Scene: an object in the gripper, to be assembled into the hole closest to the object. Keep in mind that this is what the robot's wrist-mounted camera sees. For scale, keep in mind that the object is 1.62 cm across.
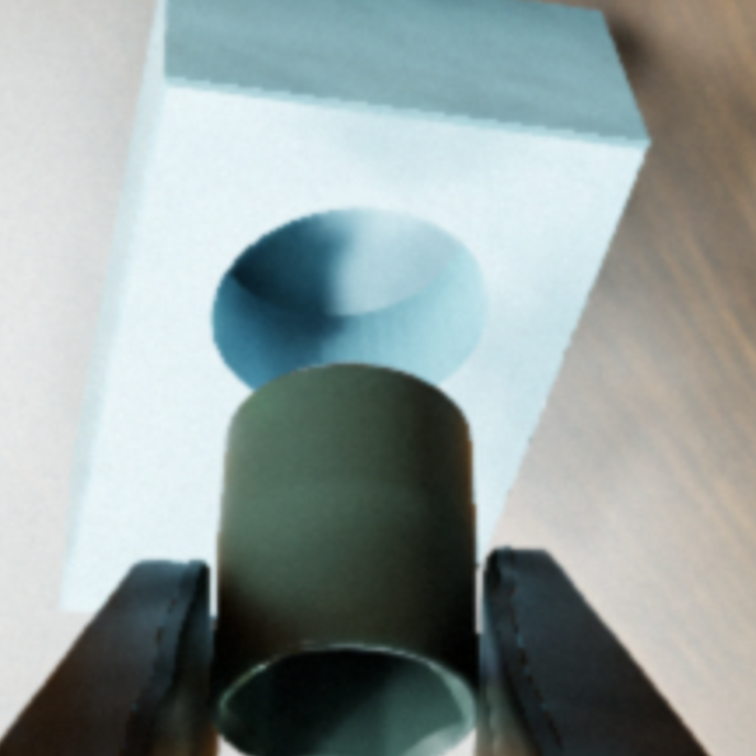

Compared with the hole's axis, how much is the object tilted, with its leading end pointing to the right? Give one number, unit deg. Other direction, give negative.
5
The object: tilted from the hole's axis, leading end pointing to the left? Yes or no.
No
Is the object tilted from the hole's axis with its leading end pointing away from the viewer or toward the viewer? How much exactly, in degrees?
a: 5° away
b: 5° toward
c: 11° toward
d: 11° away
b
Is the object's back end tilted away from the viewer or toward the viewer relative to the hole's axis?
Away
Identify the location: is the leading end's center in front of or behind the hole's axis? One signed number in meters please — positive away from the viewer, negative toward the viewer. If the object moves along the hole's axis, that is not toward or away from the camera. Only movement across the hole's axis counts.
-0.006
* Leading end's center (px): [349, 436]
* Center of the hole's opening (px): [351, 315]
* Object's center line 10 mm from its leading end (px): [347, 572]
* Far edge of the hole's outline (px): [361, 413]
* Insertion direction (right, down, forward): [-0.11, -0.56, 0.82]
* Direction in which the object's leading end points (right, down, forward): [-0.02, -0.64, 0.77]
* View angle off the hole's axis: 44°
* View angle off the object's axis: 53°
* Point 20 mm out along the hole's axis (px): [374, 524]
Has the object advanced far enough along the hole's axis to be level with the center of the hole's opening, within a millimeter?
No
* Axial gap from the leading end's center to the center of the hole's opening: 0.018 m
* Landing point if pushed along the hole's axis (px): [330, 256]
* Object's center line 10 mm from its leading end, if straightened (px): [361, 562]
